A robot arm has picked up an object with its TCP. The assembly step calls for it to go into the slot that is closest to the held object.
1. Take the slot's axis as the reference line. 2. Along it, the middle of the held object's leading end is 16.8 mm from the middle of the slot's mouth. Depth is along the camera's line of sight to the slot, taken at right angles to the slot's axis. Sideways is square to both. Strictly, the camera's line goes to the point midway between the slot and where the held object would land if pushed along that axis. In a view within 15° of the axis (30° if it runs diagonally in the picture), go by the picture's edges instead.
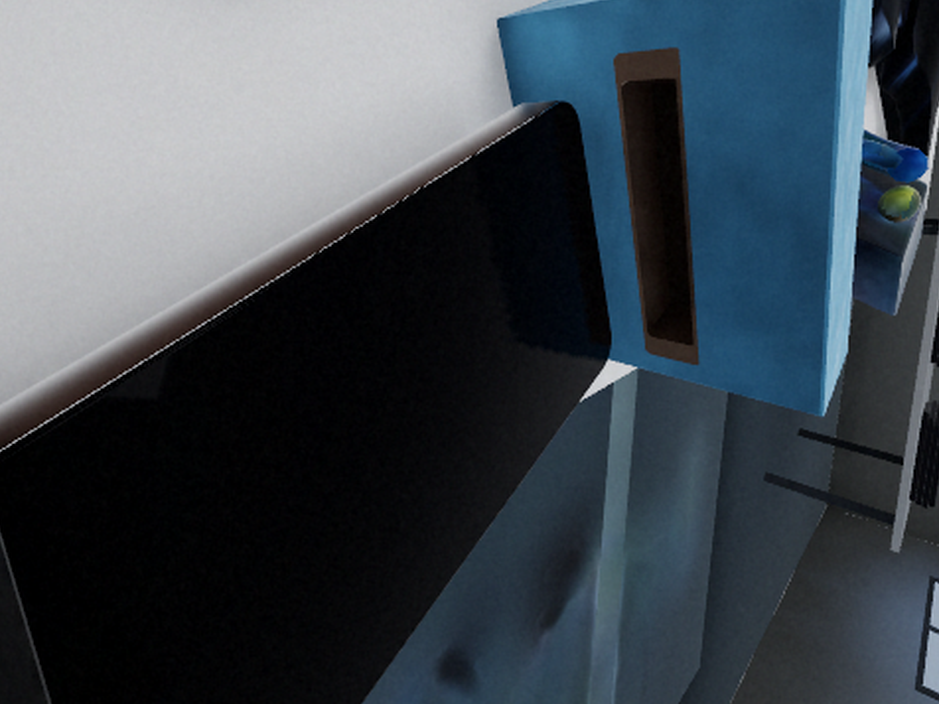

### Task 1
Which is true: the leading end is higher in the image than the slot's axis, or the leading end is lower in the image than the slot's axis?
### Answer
Higher
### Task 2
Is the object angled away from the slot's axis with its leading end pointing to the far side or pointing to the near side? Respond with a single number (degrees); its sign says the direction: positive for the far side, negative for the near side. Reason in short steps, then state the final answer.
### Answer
If it were straight, the object would be seen about 41° from end-on
It's seen about 40° from end-on
Its rear end leans 41 - 40 = 1° to the near side, so its leading end points to the far side
Answer: 1
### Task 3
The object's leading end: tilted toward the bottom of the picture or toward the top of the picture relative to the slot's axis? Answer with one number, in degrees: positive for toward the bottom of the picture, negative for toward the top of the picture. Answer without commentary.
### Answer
-2
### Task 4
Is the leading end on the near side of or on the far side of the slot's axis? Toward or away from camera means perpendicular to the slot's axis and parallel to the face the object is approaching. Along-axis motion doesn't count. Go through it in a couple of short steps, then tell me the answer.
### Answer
Leading end at [577, 234], slot at [659, 224]
Gap along the axis ≈ 16.8 mm
Pushed straight in, it lands at [608, 207]
Its miss has a component of 24.0 px to the far side
Scale that way ≈ 3.12 px/mm
Offset = 24.0 / 3.12 = 7.7 mm
Answer: Far side
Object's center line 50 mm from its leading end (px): [461, 347]
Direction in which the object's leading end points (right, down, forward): [0.59, -0.47, 0.65]
